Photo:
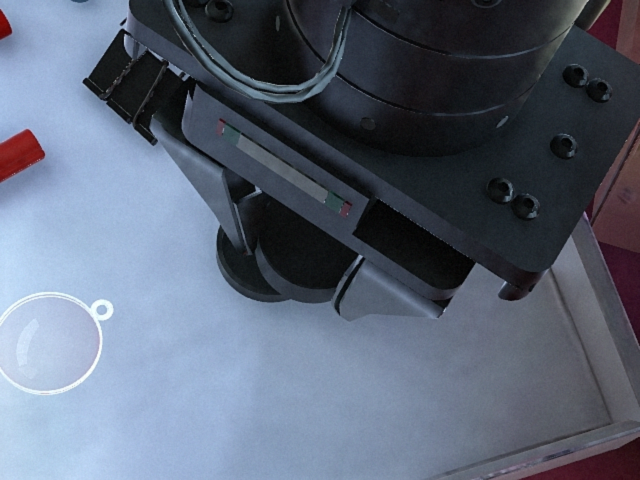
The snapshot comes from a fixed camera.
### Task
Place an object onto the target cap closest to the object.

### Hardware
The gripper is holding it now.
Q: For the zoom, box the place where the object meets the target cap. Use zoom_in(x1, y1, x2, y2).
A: zoom_in(160, 110, 490, 440)
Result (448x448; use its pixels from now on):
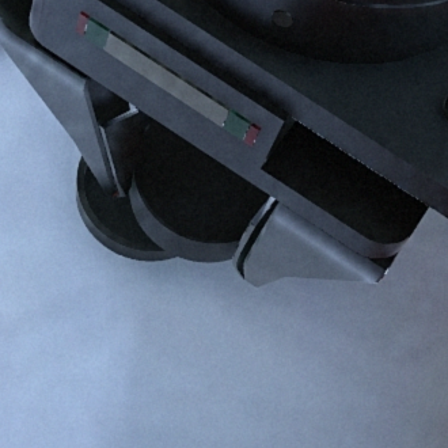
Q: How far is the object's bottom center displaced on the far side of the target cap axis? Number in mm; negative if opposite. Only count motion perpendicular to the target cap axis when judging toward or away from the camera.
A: -2
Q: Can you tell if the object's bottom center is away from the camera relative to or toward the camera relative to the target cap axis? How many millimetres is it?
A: 2 mm toward
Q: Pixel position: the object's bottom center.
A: [205, 191]
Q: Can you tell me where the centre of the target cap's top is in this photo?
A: [151, 180]
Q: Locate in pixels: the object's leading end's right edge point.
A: [278, 210]
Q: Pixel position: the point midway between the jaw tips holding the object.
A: [197, 208]
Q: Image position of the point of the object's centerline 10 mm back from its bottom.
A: [210, 173]
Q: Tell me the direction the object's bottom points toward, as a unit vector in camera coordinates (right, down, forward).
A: [-0.12, 0.36, 0.92]
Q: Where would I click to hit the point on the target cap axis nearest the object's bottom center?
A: [154, 168]
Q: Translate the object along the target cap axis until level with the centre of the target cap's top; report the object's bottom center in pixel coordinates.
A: [201, 202]
